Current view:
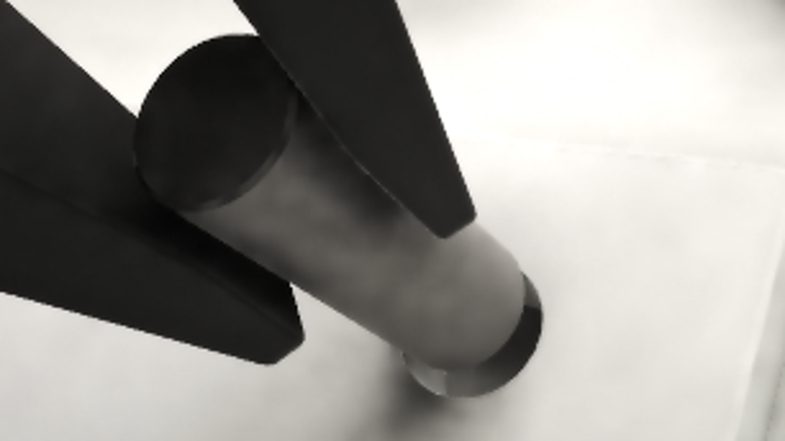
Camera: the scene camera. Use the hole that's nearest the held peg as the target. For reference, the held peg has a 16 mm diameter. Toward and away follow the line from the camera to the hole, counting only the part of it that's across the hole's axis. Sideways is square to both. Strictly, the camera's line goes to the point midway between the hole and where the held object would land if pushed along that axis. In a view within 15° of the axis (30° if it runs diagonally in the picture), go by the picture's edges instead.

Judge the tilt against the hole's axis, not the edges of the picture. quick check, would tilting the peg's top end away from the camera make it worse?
no
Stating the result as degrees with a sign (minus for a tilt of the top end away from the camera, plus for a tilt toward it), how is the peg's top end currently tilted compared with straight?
+2°
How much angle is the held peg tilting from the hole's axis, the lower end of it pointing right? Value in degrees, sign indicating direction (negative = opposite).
6
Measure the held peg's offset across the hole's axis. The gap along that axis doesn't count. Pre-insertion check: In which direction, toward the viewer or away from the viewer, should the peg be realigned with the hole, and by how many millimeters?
Toward the viewer, 1.5 mm
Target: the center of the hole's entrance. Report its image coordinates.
(470, 326)
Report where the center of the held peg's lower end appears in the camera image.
(459, 302)
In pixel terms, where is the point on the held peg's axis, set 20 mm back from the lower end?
(376, 240)
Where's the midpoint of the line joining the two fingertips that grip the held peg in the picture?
(376, 251)
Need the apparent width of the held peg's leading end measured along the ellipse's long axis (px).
144
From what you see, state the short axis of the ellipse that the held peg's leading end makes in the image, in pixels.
123
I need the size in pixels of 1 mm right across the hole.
8.9
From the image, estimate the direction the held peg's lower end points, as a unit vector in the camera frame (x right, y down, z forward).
[0.41, 0.31, 0.86]
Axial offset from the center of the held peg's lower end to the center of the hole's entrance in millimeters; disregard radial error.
2.9 mm
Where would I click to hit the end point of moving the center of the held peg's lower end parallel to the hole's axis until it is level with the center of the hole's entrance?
(468, 312)
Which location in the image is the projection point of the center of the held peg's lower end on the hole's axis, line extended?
(461, 316)
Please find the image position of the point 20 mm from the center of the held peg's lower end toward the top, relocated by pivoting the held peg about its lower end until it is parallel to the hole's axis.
(388, 223)
